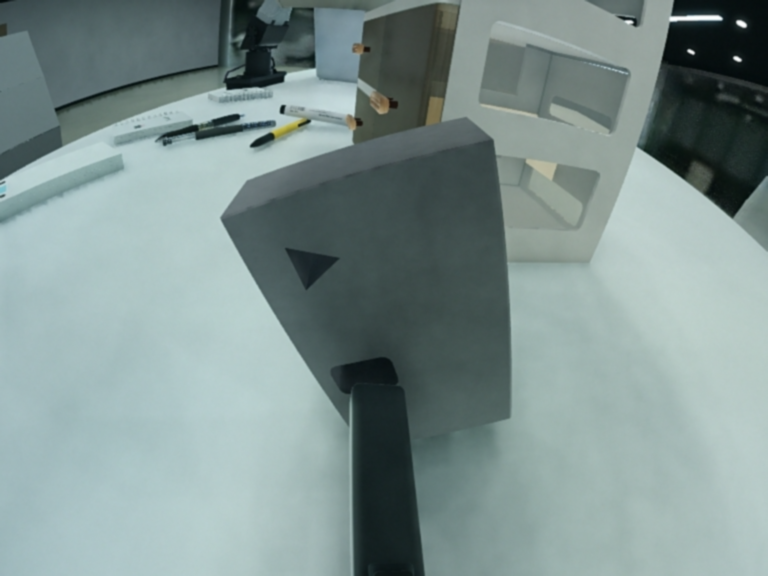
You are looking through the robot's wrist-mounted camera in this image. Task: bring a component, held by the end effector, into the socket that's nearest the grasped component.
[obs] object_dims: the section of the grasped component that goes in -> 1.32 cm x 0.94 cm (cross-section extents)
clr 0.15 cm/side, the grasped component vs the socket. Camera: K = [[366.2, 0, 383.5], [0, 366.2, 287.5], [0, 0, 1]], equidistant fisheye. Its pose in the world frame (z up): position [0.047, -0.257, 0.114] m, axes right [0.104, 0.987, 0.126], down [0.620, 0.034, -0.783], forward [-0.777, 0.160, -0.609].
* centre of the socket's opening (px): (364, 376)
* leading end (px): (376, 391)
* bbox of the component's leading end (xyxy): [350, 379, 403, 402]
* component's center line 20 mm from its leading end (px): (380, 462)
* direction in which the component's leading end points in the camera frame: [-0.05, -0.60, 0.80]
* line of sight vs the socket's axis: 52°
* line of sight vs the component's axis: 53°
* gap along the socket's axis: 3.4 mm
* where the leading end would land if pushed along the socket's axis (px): (376, 381)
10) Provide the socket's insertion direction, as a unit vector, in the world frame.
[-1.00, 0.06, 0.00]
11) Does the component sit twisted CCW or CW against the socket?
It sits twisted 23° CW.
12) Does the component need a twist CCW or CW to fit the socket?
It needs a 23° twist CCW.
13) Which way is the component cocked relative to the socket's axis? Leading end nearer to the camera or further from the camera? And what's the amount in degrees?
further, 1°
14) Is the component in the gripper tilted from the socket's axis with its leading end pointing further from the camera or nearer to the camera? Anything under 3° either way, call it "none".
none
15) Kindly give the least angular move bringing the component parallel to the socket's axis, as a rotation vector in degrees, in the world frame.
[0, 1, 0]
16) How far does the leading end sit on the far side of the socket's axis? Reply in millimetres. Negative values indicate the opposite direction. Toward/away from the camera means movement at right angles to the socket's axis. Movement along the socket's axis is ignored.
2.0
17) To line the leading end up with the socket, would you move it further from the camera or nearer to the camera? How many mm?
nearer, 2.0 mm
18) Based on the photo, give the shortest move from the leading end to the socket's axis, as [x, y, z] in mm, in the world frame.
[-0.2, -3.1, 1.6]
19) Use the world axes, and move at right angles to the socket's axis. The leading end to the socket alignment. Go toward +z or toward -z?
+z
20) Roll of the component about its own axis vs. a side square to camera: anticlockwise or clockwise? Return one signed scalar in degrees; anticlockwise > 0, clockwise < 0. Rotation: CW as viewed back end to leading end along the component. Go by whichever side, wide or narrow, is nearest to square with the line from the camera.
-8
